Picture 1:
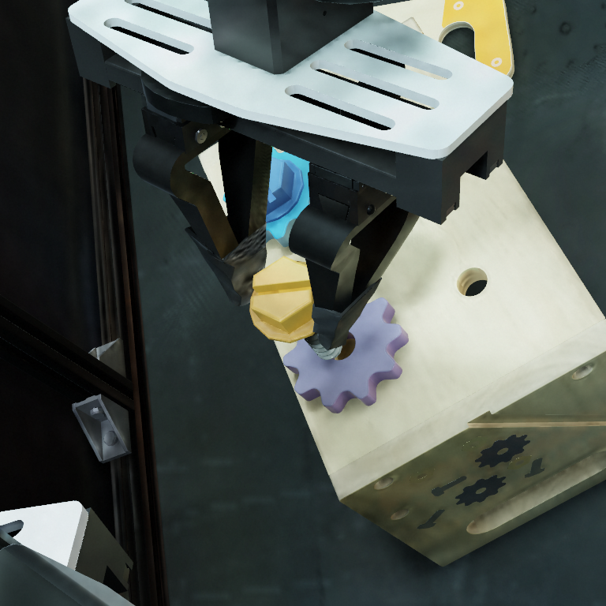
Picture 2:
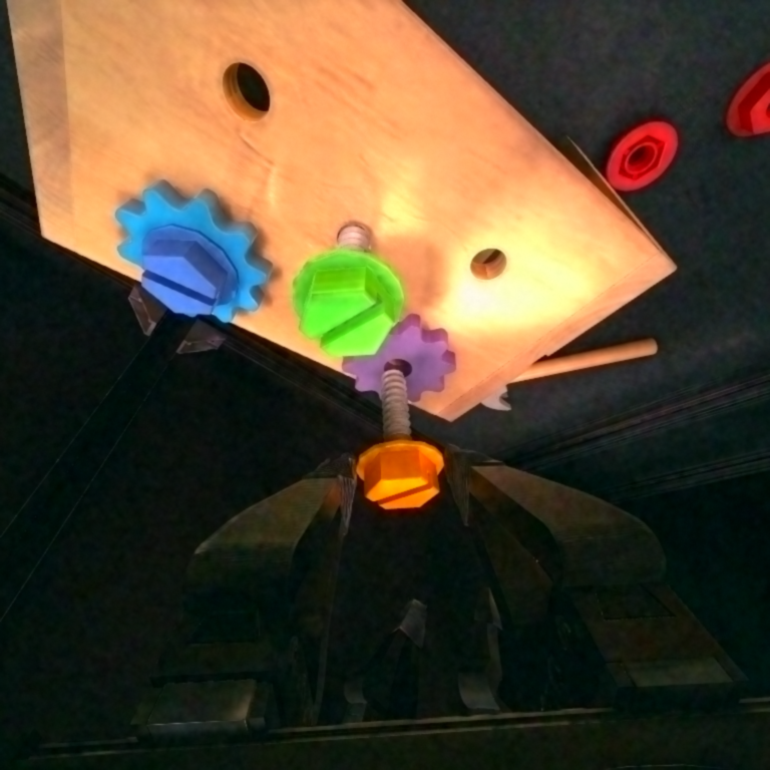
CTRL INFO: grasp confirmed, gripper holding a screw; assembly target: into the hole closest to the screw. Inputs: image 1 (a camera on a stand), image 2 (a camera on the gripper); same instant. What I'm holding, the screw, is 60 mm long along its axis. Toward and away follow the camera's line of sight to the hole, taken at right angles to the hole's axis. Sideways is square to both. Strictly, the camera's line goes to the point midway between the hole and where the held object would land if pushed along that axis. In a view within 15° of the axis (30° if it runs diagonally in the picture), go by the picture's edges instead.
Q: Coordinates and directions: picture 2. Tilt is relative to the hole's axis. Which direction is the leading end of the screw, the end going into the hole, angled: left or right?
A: left
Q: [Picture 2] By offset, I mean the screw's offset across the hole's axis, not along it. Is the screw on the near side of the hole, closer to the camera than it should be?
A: No
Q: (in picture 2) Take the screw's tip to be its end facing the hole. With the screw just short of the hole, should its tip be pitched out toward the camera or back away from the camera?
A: Out toward the camera
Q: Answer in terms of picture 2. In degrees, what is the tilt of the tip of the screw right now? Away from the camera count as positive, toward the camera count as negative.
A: +3°
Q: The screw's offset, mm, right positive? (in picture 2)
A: -2.5 mm
